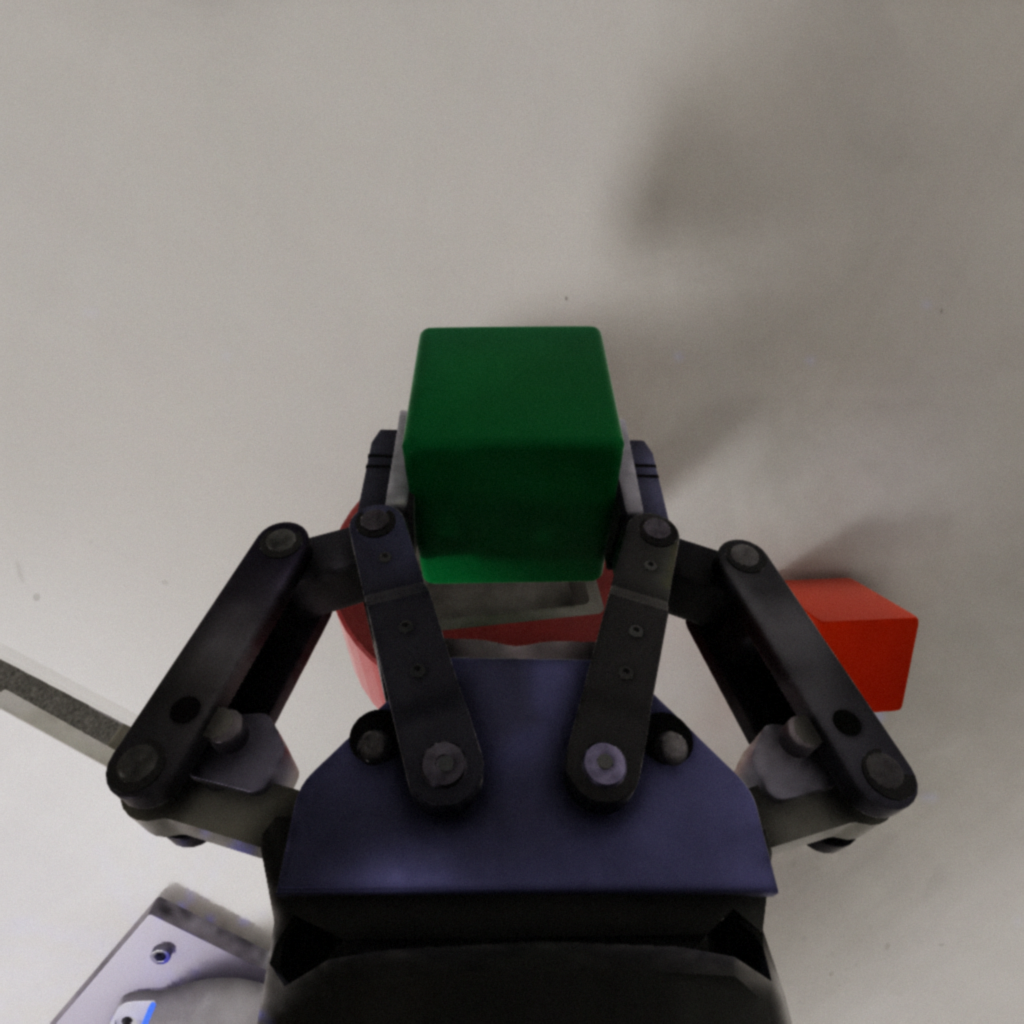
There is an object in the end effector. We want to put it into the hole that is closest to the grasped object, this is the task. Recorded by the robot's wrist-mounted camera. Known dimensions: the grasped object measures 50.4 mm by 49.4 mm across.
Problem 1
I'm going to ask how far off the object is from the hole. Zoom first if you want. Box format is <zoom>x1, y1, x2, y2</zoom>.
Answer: <zoom>260, 340, 770, 850</zoom>
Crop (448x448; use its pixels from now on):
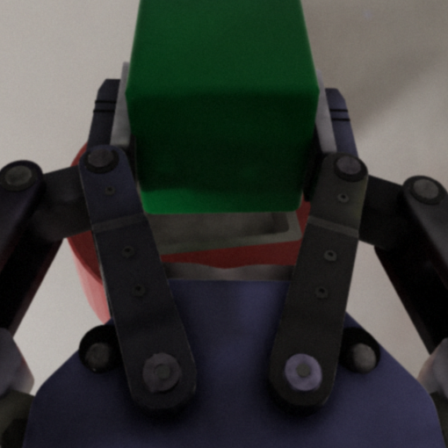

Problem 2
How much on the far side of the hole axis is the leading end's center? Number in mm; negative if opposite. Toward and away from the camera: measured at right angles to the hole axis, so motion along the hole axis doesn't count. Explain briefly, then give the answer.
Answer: Leading end at (220, 157), hole at (211, 184)
Gap along the axis ≈ 22.7 mm
Pushed straight in, it lands at (219, 199)
Its miss has a component of 15.4 px towards the camera
Scale that way ≈ 2.03 px/mm
Offset = 15.4 / 2.03 = 7.6 mm
So: -7.6

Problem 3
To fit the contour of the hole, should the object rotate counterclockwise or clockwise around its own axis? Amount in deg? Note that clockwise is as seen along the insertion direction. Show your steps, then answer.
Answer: Across its leading end, its midline runs from (149, 158) to (292, 156)
Matched to the hole, that would run from (149, 164) to (290, 150)
So it's rolled about 7° clockwise
So: Counterclockwise, 7°
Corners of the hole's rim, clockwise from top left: (142, 142), (263, 132), (291, 232), (148, 246)
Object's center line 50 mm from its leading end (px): (221, 34)
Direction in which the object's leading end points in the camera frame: [0.00, 0.69, 0.72]
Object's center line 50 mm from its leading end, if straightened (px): (223, 33)
